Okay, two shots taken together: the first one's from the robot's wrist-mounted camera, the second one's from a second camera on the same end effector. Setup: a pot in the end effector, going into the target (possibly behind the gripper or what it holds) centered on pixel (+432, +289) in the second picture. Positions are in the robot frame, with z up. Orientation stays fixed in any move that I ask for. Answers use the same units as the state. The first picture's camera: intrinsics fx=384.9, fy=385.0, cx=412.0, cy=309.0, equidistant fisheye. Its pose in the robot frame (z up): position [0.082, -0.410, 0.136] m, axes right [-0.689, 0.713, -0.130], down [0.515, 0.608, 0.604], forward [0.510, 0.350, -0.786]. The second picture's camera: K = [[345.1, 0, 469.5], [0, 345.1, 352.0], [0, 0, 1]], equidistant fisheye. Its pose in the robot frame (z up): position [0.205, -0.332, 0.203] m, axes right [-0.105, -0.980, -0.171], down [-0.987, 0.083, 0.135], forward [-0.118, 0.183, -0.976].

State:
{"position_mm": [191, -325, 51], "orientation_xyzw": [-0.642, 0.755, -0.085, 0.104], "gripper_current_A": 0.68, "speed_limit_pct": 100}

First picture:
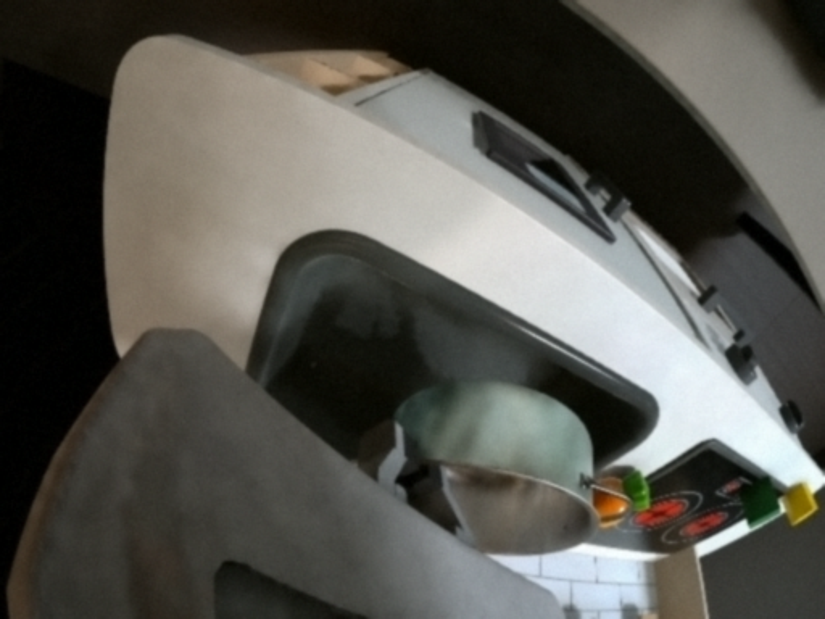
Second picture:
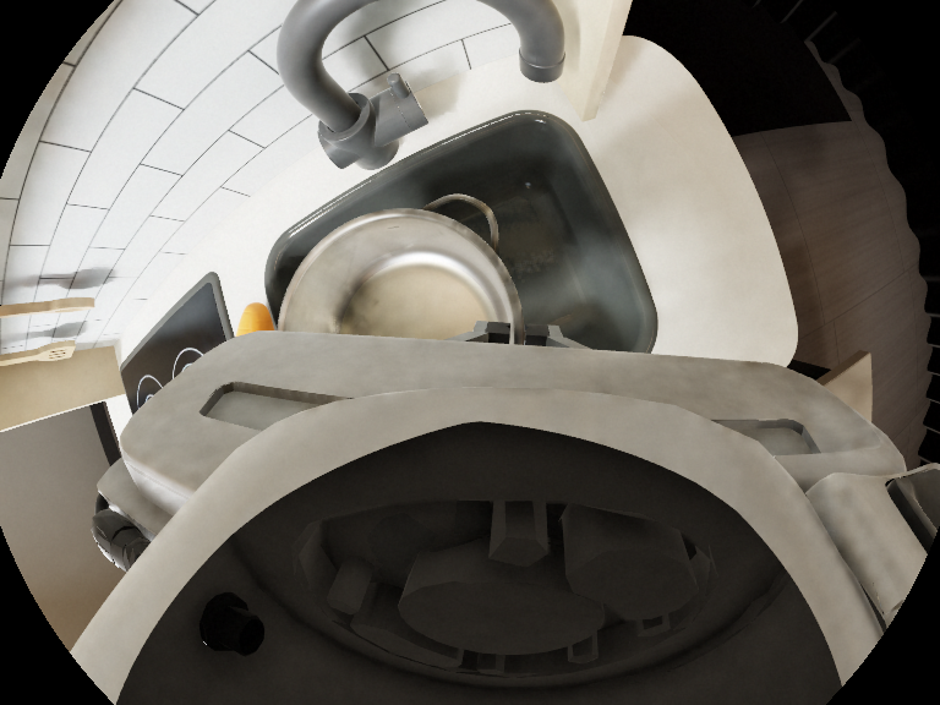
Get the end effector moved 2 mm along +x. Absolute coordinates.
[193, -325, 51]
